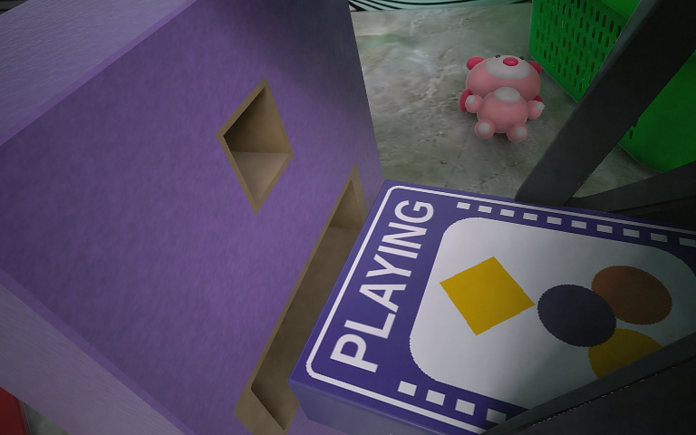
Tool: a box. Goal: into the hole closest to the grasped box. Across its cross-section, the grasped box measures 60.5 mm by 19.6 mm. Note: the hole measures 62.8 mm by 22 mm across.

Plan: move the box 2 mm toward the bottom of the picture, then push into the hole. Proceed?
No. Swing the box's tail end 5 degrees toward the top of the picture, pivoting on its leading end. Then make that move, and push it straight in.
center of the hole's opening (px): (321, 291)
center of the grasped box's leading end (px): (349, 285)
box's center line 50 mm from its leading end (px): (569, 340)
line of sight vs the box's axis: 71 degrees
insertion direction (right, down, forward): [-0.92, -0.08, 0.37]
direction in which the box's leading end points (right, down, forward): [-0.92, -0.17, 0.36]
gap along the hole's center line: 8 mm
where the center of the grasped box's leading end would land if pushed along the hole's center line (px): (321, 281)
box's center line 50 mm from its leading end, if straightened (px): (573, 319)
